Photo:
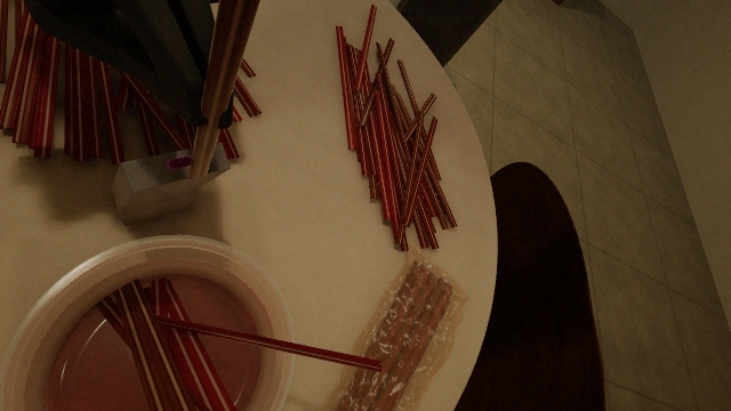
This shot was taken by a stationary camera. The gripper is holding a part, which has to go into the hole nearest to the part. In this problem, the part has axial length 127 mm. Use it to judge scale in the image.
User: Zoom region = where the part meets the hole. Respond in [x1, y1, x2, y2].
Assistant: [150, 120, 270, 240]
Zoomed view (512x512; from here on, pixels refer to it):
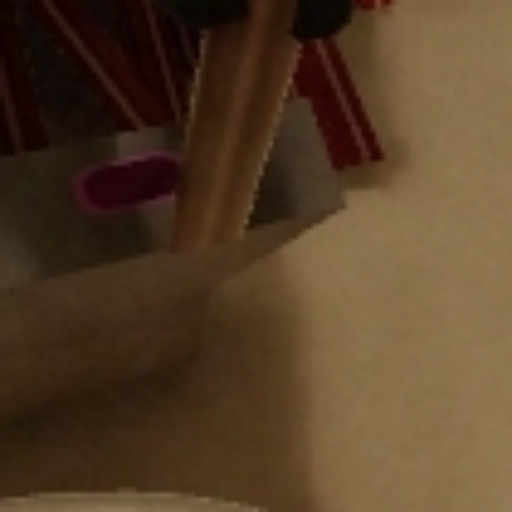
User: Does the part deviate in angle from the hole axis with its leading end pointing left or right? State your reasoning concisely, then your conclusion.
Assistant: Leading end at [205, 238]
30 mm back along its center line: [236, 110]
If it were straight, that would be at [310, 163]
The difference has a component of 75.0 px left
At about 15.3 px/mm, that's 75.0 / 15.3 = 4.9 mm
Its back end leans asin(4.9 / 30) = 9° that way, so its leading end points right
So: Right
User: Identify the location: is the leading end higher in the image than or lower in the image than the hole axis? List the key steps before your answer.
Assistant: Leading end at [205, 238], hole at [134, 182]
Gap along the axis ≈ 3.7 mm
Pushed straight in, it lands at [195, 246]
Its miss has a component of 55.2 px down in the image
Scale that way ≈ 11.32 px/mm
Offset = 55.2 / 11.32 = 4.9 mm
So: Lower
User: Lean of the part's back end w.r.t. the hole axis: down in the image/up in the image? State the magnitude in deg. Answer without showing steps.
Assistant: Up, 6°
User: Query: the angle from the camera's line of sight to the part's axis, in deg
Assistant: 18°
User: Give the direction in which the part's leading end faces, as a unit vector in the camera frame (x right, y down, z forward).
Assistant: [-0.47, 0.22, 0.85]
